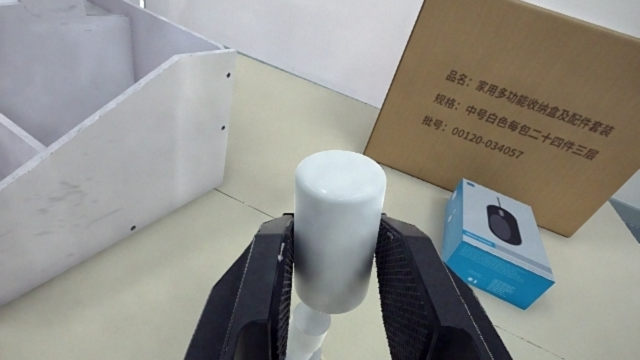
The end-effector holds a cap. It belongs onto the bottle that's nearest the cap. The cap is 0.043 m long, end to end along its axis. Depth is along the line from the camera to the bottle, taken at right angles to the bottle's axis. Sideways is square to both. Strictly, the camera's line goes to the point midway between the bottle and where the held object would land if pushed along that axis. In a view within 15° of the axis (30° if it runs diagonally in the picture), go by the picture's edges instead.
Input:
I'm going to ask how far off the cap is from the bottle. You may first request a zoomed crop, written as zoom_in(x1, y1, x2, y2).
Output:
zoom_in(240, 100, 500, 360)
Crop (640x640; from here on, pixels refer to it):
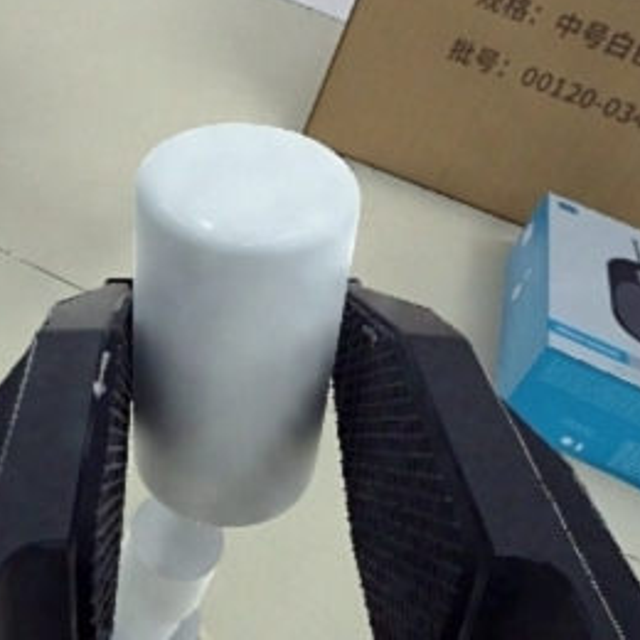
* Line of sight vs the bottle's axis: 34.1°
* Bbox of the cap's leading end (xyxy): [132, 378, 316, 529]
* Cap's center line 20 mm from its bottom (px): (234, 334)
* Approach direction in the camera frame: [-0.26, 0.79, 0.56]
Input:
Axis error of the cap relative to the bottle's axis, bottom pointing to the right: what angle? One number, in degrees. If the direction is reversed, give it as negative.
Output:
+12.4
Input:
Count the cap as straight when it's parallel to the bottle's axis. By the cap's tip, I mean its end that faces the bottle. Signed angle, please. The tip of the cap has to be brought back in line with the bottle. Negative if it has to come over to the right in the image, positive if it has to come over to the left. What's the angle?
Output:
12.4°
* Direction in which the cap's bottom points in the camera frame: [-0.04, 0.83, 0.55]
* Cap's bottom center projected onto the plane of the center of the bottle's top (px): (181, 541)
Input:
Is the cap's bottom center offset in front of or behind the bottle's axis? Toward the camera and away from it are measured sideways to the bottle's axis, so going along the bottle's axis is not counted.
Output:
In front
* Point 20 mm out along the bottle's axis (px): (215, 449)
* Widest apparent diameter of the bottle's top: 98 px
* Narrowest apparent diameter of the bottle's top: 84 px
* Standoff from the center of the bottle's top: 22.8 mm
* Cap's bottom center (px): (224, 447)
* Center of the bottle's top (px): (179, 531)
